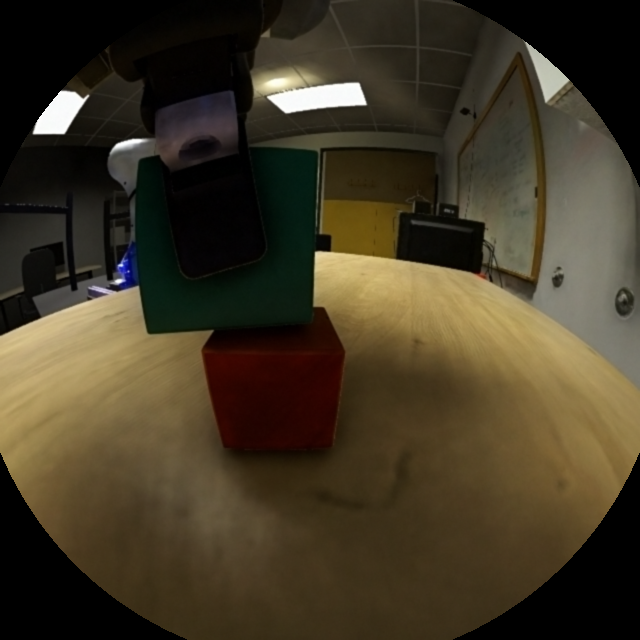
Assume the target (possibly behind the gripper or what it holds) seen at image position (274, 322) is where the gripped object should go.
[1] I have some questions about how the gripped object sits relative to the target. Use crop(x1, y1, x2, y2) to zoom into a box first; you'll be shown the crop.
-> crop(70, 10, 450, 390)
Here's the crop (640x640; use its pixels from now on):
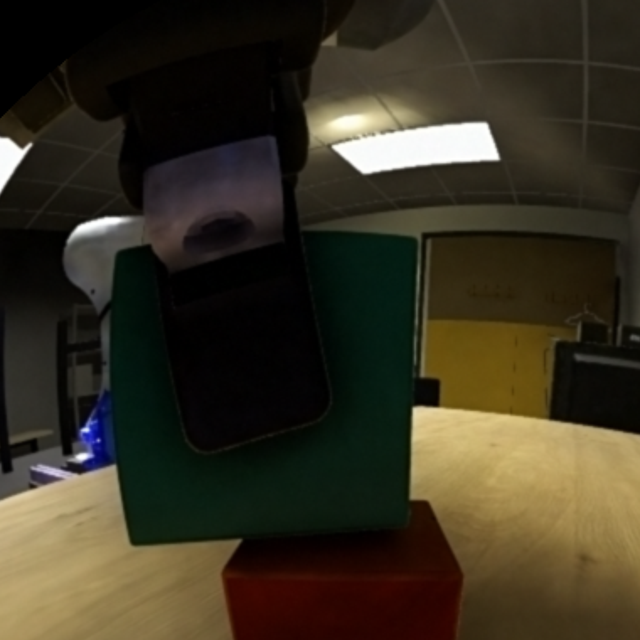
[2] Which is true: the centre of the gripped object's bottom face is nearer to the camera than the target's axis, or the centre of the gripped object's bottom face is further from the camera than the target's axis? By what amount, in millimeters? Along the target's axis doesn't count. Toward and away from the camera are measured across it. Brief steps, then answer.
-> Lower end at (273, 498), target at (345, 526)
Gap along the axis ≈ 1.6 mm
Pushed straight on, it lands at (274, 505)
Its miss has a component of 23.9 px further from the camera
Scale that way ≈ 1.58 px/mm
Offset = 23.9 / 1.58 = 15.1 mm
Answer: 15.1 mm further
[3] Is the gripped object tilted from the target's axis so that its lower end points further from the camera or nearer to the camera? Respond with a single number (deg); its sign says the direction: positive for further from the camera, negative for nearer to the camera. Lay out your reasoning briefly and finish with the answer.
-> If it were straight, the gripped object would be seen about 73° from end-on
It's seen about 75° from end-on
Its upper end leans 75 - 73 = 2° further from the camera, so its lower end points nearer to the camera
Answer: -2
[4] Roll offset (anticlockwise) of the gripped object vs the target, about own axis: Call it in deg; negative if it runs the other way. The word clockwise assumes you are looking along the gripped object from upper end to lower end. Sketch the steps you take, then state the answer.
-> Across its lower end, its midline runs from (168, 506) to (383, 492)
Matched to the target, that would run from (174, 501) to (385, 496)
So it's rolled about 9° anticlockwise
Answer: 9
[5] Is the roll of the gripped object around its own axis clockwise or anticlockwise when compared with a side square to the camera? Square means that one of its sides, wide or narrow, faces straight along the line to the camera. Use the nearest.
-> Clockwise
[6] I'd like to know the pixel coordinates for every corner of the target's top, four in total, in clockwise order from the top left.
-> (269, 496), (429, 497), (468, 572), (215, 571)
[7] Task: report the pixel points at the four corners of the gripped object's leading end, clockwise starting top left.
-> (194, 480), (366, 469), (411, 529), (128, 549)
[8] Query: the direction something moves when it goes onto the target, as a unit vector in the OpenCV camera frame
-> [-0.05, 0.94, 0.34]
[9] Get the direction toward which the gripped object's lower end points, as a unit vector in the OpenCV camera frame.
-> [-0.03, 0.94, 0.33]
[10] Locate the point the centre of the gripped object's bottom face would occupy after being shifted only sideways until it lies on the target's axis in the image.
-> (345, 518)
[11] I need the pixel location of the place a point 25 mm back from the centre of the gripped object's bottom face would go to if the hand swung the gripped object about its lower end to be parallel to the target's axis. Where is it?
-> (270, 385)
